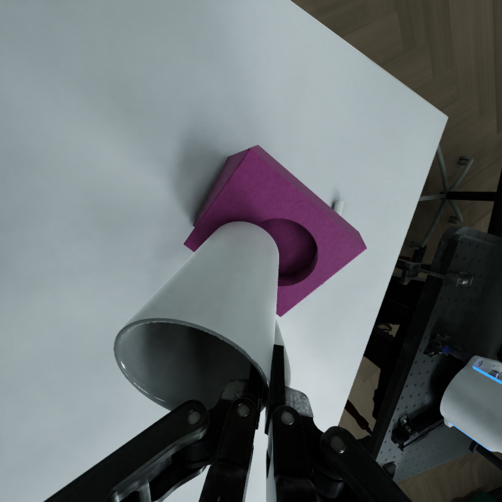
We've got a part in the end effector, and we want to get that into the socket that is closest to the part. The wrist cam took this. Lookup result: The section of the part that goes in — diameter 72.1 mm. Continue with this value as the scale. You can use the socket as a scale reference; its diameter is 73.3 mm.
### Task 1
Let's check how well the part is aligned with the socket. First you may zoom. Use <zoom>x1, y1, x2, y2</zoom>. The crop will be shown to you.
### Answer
<zoom>110, 170, 350, 410</zoom>
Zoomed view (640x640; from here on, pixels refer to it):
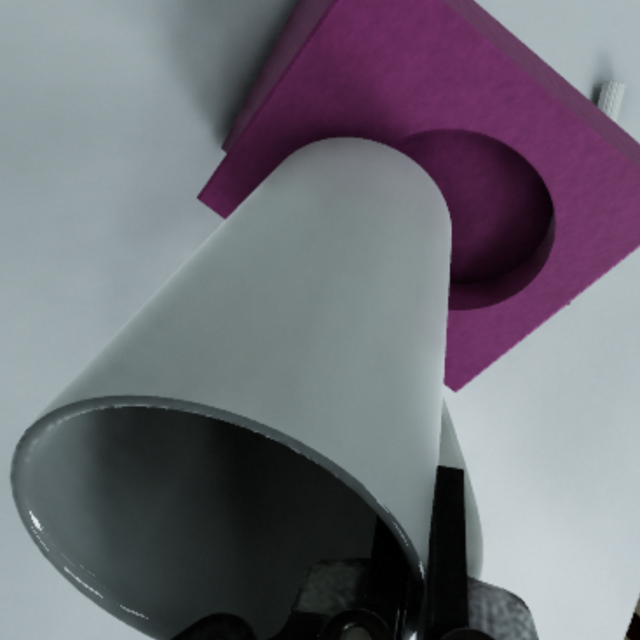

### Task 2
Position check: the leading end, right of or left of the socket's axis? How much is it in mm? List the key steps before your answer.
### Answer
Leading end at (355, 225), socket at (449, 225)
Gap along the axis ≈ 4.5 mm
Pushed straight in, it lands at (358, 220)
Its miss has a component of 87.8 px left
Scale that way ≈ 2.75 px/mm
Offset = 87.8 / 2.75 = 31.9 mm
=> 31.9 mm left

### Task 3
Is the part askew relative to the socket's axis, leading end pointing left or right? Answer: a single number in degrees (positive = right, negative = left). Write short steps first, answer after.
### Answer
Leading end at (355, 225)
50 mm back along its center line: (318, 310)
If it were straight, that would be at (316, 304)
The difference has a component of 3.2 px right
At about 3.37 px/mm, that's 3.2 / 3.37 = 0.9 mm
Its back end leans asin(0.9 / 50) = 1° that way, so its leading end points left
=> -1

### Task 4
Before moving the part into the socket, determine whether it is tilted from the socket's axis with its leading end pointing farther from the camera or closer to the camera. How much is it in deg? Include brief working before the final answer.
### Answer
Leading end at (355, 225)
50 mm back along its center line: (318, 310)
If it were straight, that would be at (316, 304)
The difference has a component of 5.2 px farther from the camera
At about 2.67 px/mm, that's 5.2 / 2.67 = 1.9 mm
Its back end leans asin(1.9 / 50) = 2° that way, so its leading end points closer to the camera
=> 2° closer

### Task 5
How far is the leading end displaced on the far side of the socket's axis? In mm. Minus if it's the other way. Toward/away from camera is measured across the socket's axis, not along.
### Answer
+10.7

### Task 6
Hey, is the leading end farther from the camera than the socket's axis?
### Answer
Yes

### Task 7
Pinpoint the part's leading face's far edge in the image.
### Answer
(333, 297)

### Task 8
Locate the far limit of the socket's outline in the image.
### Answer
(418, 303)

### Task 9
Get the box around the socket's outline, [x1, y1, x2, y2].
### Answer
[351, 128, 555, 310]

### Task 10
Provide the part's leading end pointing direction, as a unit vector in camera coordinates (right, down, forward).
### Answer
[0.20, -0.49, 0.85]

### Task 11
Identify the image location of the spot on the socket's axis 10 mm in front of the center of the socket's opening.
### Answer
(446, 239)
